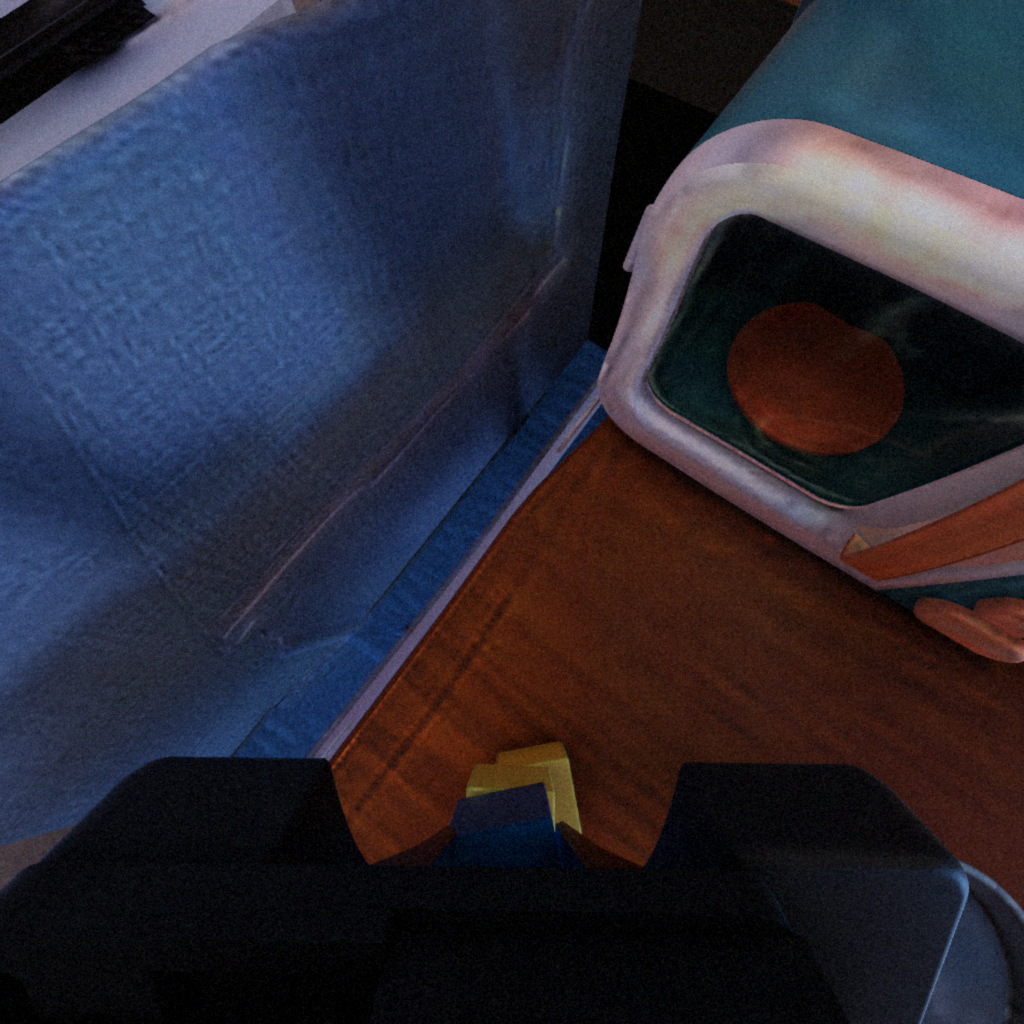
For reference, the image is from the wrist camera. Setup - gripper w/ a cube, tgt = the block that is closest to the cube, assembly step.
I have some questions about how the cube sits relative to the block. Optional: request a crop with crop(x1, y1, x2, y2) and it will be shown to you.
crop(380, 740, 620, 980)
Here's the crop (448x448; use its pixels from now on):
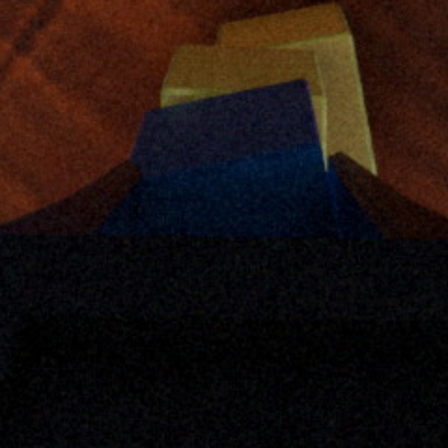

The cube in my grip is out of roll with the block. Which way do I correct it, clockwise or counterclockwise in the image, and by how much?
Clockwise, by 10.8°.

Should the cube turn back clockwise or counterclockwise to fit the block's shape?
clockwise

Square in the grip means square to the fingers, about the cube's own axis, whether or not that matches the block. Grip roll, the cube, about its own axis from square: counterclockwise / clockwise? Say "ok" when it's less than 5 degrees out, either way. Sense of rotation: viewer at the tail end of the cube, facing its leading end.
Counterclockwise

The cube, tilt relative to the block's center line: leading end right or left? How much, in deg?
Left, 0.6 degrees

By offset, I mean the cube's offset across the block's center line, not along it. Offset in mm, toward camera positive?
0.6 mm

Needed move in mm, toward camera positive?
-0.6 mm

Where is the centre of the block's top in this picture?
[242, 192]

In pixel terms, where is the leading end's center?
[240, 189]

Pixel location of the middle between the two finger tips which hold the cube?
[235, 176]

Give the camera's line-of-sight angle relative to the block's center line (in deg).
20.9 degrees

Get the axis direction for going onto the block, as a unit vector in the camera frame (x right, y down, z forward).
[0.01, 0.27, 0.96]

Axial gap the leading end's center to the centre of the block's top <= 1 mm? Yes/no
Yes

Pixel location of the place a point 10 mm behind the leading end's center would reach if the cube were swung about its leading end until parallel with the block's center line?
[239, 217]

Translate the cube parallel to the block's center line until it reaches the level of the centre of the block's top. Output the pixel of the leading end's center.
[240, 188]
